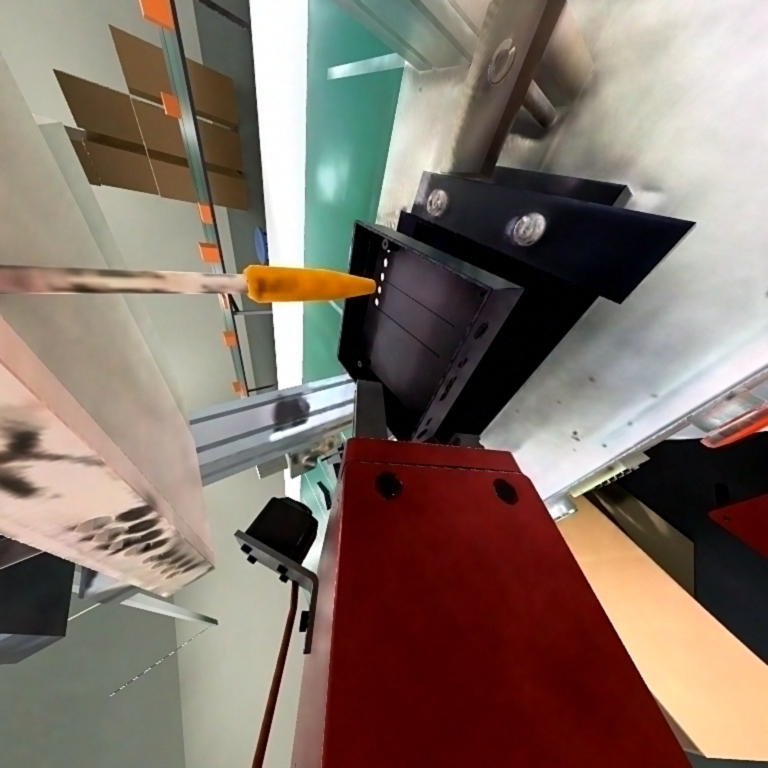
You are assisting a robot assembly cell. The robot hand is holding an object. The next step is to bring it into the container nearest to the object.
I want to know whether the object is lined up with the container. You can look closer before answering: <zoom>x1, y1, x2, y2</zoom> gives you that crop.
<zoom>330, 70, 670, 410</zoom>
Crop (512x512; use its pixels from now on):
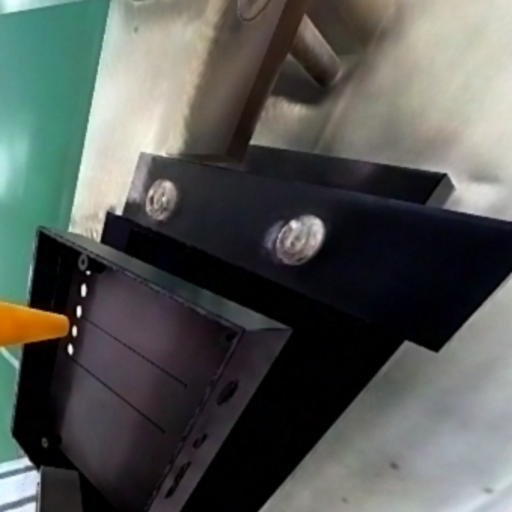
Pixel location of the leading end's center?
(118, 397)
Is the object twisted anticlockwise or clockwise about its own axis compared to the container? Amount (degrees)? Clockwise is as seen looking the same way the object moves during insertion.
0 degrees
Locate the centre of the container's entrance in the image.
(164, 388)
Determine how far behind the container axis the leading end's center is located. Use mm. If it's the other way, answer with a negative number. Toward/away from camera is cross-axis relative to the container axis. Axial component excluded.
7
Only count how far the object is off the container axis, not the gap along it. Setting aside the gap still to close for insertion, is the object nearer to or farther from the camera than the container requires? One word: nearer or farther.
farther
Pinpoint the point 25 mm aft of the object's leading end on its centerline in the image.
(76, 404)
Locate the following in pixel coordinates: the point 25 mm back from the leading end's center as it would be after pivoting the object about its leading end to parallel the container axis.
(76, 404)
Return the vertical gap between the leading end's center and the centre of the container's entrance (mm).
26 mm
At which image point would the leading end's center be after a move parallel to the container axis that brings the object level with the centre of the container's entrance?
(154, 392)
